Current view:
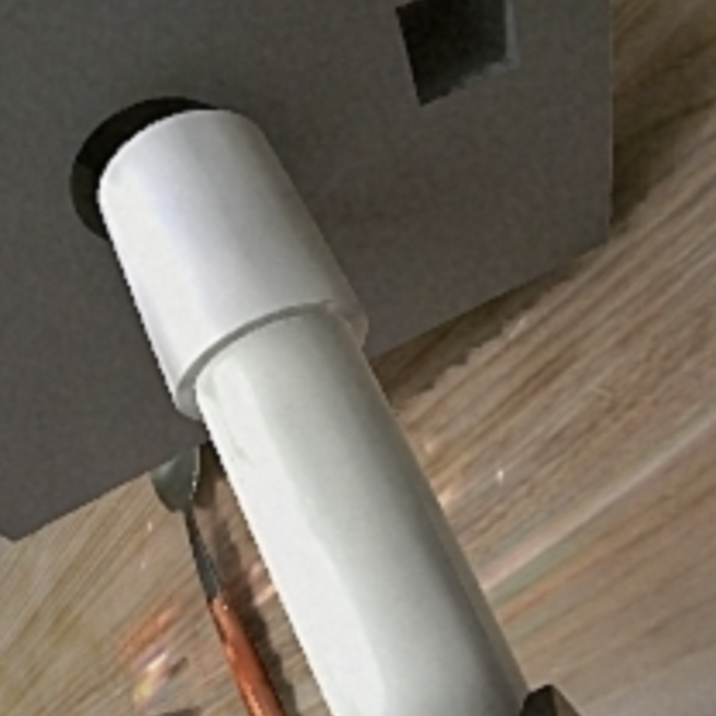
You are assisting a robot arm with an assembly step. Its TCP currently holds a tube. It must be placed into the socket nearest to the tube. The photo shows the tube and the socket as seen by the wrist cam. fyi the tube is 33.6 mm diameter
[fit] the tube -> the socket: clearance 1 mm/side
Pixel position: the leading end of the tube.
[184, 177]
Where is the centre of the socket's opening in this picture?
[159, 177]
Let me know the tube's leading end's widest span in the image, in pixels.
179
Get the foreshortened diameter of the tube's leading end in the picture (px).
115
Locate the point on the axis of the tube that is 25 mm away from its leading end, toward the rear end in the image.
[231, 276]
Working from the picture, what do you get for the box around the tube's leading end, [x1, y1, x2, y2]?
[98, 109, 267, 238]
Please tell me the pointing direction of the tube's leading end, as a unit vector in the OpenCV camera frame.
[-0.40, -0.86, 0.30]
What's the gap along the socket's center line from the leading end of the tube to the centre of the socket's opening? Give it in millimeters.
6 mm
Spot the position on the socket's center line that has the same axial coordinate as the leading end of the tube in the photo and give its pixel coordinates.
[166, 194]
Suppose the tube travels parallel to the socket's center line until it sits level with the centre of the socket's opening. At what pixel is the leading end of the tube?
[177, 161]
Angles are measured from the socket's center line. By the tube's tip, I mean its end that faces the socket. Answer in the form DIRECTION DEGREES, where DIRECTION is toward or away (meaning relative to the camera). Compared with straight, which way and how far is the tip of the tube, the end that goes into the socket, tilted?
toward 13
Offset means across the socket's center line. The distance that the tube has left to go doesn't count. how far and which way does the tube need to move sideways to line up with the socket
4 mm left
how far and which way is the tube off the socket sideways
4 mm right
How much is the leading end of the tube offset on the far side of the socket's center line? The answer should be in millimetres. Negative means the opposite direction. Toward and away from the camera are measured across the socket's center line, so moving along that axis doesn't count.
-2
